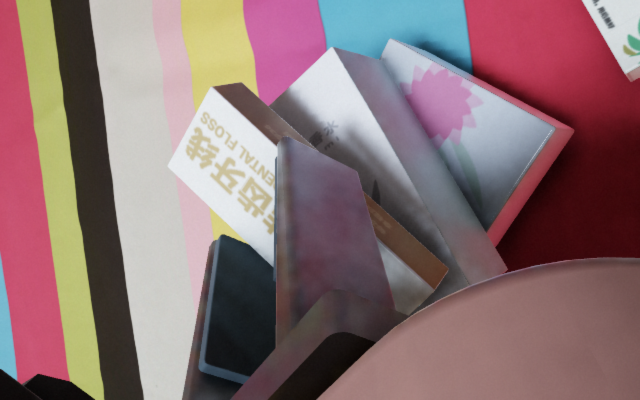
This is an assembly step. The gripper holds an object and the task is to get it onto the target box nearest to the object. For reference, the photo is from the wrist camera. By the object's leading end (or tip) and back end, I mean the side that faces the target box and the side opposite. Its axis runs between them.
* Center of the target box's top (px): (347, 197)
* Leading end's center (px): (313, 207)
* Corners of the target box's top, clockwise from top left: (246, 123), (332, 43), (476, 292), (361, 348)
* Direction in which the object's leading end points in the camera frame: [0.44, -0.28, 0.85]
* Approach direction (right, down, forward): [0.56, -0.08, 0.82]
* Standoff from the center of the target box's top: 11.5 mm
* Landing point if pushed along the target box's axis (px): (334, 204)
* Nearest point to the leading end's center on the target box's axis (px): (326, 200)
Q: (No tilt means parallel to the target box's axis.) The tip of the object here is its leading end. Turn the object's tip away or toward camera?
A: toward
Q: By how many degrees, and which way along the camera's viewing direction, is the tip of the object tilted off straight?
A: 6° away from the camera
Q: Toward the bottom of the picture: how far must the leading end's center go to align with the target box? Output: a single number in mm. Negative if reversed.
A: -1.5
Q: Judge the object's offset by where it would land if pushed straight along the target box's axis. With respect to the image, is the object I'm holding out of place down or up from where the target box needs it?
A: down
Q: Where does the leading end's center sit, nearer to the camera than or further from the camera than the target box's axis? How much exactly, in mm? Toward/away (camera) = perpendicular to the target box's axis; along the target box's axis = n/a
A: 4.9 mm further
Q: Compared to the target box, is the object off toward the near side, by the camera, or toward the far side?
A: Toward the far side, 4.9 mm.
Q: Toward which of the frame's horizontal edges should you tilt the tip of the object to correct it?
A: Toward the bottom edge
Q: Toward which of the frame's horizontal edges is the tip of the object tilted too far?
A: Toward the top edge
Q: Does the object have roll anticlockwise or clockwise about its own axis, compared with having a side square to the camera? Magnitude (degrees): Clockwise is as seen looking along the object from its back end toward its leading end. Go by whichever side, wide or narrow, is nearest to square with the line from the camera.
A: 17 degrees anticlockwise
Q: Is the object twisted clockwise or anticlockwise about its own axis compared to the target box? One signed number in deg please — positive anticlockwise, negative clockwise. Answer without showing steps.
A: +14
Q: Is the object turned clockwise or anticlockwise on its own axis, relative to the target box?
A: Anticlockwise
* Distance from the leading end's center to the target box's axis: 5.2 mm
